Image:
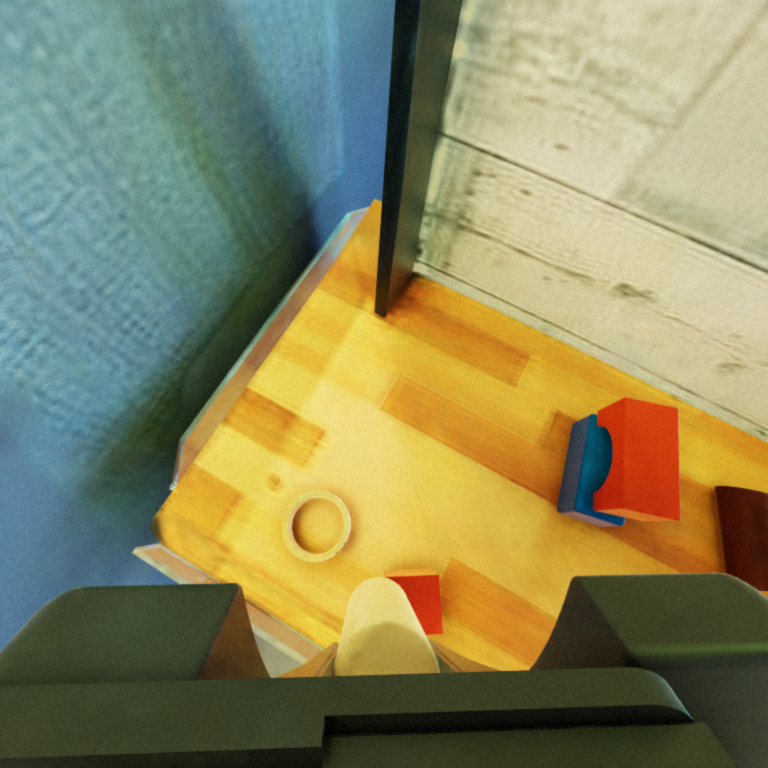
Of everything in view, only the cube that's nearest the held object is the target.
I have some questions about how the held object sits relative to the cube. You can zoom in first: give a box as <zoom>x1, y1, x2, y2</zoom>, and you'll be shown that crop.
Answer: <zoom>280, 500, 510, 730</zoom>
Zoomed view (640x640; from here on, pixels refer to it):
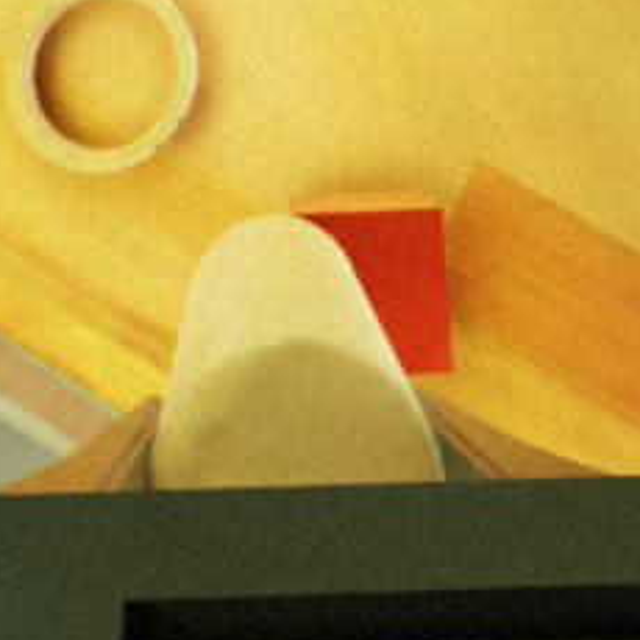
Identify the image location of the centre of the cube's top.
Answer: (372, 292)
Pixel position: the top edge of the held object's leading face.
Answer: (274, 213)
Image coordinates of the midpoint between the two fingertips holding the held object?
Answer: (276, 425)
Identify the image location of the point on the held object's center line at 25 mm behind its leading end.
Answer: (278, 344)
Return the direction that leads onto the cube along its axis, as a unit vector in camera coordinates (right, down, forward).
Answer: [-0.03, 0.32, 0.95]
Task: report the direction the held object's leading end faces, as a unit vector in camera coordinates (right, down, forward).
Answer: [-0.04, 0.30, 0.95]
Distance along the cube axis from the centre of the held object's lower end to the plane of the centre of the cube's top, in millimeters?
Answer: Unclear from nearly end-on: about 7 to 32 mm. A look from the side would settle it.
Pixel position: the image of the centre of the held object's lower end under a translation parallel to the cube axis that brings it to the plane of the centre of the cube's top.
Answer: (272, 281)
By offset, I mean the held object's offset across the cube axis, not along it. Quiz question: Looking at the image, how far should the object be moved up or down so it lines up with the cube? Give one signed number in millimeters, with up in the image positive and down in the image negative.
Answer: -2 mm
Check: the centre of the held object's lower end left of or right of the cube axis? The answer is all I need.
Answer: Left
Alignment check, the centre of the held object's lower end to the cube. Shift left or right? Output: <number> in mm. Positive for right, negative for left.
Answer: 19
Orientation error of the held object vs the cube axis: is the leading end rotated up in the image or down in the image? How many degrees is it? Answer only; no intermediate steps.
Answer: Up, 1°
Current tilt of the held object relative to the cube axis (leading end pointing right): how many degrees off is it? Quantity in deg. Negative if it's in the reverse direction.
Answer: -1
